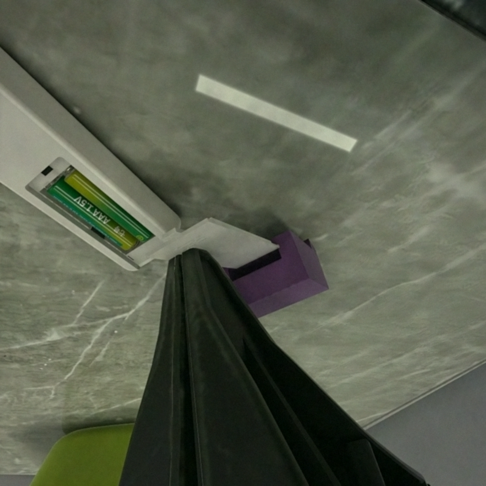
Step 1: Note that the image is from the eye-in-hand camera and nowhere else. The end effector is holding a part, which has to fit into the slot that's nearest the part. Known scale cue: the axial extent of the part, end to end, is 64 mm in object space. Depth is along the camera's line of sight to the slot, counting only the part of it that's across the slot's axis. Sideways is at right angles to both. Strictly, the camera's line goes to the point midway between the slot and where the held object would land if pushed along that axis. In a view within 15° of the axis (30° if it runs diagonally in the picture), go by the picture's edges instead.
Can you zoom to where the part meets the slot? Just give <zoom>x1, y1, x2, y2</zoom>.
<zoom>160, 120, 400, 360</zoom>
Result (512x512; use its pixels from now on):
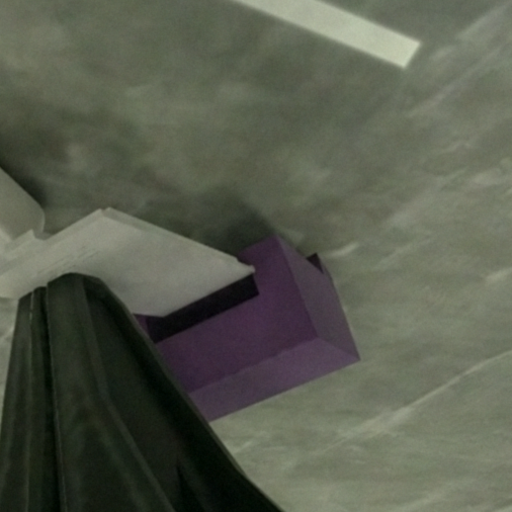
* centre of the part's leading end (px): (208, 292)
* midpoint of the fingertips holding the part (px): (112, 317)
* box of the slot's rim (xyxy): [144, 266, 259, 345]
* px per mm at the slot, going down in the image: 4.5
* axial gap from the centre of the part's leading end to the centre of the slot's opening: 1.7 mm
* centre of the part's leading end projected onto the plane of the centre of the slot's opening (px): (211, 293)
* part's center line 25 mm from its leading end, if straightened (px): (150, 263)
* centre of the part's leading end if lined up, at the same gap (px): (196, 305)
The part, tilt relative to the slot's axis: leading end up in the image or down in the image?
up
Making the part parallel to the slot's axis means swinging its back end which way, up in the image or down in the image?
up
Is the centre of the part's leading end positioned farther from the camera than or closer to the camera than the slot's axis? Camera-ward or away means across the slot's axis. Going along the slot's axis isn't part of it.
closer
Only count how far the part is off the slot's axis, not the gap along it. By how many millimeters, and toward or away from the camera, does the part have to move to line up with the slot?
1.4 mm away from the camera.
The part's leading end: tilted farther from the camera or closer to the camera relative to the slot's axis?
farther
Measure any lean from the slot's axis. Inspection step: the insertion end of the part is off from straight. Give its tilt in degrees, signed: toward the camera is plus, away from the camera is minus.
-6°
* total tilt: 8°
